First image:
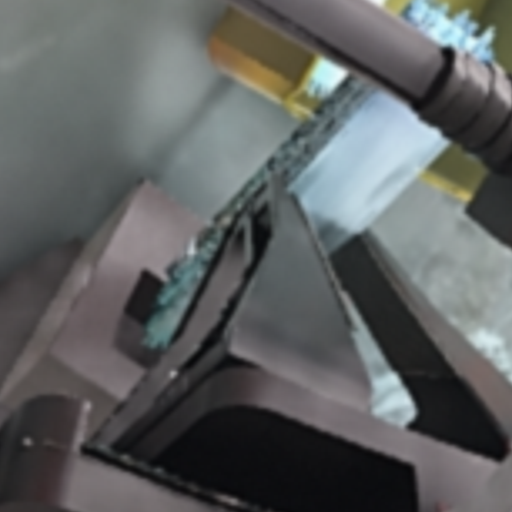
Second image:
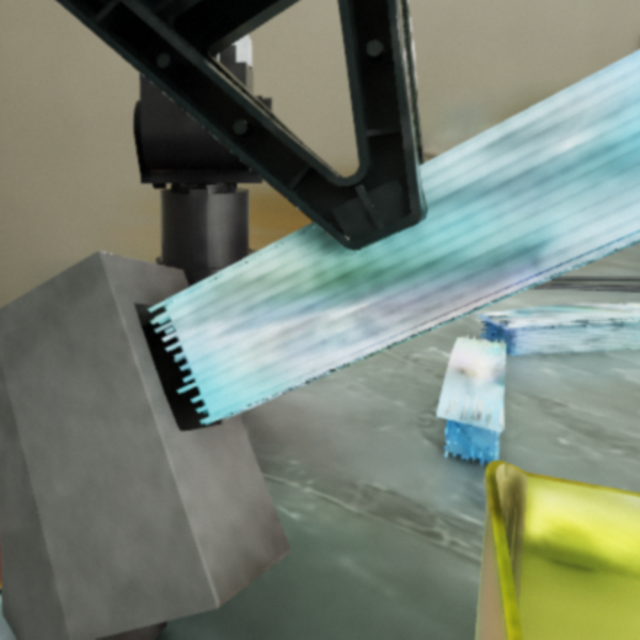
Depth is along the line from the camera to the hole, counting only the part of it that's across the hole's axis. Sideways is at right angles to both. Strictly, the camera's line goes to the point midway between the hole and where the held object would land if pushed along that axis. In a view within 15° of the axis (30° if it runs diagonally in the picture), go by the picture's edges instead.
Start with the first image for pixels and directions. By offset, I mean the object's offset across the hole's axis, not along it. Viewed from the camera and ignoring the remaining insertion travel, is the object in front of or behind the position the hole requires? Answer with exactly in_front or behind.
behind
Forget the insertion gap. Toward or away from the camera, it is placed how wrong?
Too far away from the camera
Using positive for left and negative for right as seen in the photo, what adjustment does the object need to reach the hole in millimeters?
+2.5 mm
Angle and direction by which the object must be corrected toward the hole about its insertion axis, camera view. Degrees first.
2° clockwise
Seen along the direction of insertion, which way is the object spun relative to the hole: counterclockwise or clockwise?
It's spun counterclockwise.
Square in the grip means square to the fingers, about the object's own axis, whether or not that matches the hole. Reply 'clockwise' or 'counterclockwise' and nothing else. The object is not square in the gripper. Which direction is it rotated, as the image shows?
clockwise
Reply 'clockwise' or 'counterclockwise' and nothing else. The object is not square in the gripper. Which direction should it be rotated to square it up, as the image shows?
counterclockwise
